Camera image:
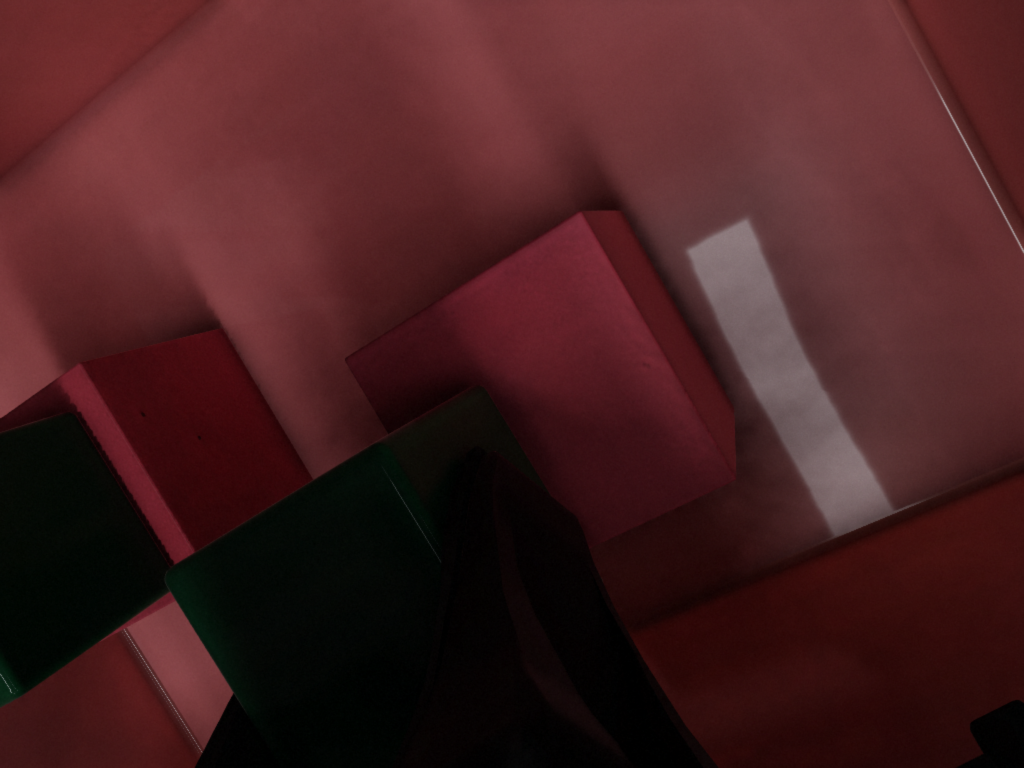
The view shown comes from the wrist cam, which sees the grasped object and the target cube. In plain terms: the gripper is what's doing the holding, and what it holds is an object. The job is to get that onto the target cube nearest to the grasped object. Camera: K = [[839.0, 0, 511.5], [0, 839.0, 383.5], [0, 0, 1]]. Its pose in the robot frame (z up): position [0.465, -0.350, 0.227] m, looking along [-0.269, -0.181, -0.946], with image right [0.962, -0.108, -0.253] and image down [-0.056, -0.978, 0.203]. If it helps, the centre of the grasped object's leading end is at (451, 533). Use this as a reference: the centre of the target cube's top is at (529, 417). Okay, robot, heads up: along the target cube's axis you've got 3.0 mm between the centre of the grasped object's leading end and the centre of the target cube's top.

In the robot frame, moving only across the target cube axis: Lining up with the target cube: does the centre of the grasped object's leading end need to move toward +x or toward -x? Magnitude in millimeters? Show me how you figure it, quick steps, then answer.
Move to the right ≈ 16.0 mm, along [0.99, -0.11, 0.00]
Move toward the bottom of the picture ≈ -25.4 mm, along [-0.11, -0.99, 0.00]
x: 16.0 × 0.99 + -25.4 × -0.11 = 18.6 mm
Answer: 18.6 mm +x
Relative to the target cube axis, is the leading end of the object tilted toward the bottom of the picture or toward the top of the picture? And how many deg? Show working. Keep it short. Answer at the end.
Leading end at (451, 533)
30 mm back along its center line: (391, 593)
If it were straight, that would be at (396, 596)
The difference has a component of 1.9 px toward the top of the picture
At about 5.25 px/mm, that's 1.9 / 5.25 = 0.4 mm
Its rear end leans asin(0.4 / 30) = 1° that way, so its leading end points toward the bottom of the picture
Answer: 1° down
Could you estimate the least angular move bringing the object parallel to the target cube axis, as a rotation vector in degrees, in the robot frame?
[1, 2, 0]
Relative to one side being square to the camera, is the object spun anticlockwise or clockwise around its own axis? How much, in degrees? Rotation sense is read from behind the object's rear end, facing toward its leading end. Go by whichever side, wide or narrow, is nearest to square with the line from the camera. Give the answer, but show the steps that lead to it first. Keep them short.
Across its leading end, its midline runs from (391, 435) to (510, 630)
Square to the camera, that would run from (371, 452) to (533, 615)
So it's rolled about 15° clockwise
Answer: 15° clockwise
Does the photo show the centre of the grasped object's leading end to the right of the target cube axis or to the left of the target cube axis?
left
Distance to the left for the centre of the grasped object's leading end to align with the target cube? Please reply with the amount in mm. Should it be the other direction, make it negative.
-16.0
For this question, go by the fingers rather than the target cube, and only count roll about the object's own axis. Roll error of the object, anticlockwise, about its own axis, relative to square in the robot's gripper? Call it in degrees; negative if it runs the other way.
-7
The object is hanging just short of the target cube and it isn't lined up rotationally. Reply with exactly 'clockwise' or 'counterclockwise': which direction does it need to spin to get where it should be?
clockwise
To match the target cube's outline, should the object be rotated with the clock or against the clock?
with
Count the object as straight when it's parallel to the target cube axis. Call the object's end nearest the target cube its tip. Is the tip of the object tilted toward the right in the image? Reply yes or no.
yes
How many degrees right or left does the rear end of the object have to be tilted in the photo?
2° right.
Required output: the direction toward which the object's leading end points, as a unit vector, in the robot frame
[0.03, -0.02, -1.00]
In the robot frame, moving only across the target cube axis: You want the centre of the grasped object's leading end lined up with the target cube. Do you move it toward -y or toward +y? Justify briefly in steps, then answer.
Move to the right ≈ 16.0 mm, along [0.99, -0.11, 0.00]
Move toward the bottom of the picture ≈ -25.4 mm, along [-0.11, -0.99, 0.00]
y: 16.0 × -0.11 + -25.4 × -0.99 = 23.4 mm
Answer: +y
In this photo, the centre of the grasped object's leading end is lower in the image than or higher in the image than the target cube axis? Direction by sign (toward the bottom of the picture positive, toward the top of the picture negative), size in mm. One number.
+25.4
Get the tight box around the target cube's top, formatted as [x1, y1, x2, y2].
[339, 207, 738, 600]
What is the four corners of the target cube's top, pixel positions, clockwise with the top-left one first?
(339, 358), (581, 207), (738, 481), (484, 600)
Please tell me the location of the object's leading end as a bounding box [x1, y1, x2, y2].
[308, 379, 608, 672]
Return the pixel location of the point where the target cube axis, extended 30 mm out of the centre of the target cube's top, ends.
(488, 459)
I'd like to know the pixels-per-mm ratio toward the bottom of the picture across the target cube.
4.8
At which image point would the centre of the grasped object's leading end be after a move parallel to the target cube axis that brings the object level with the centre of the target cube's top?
(456, 527)
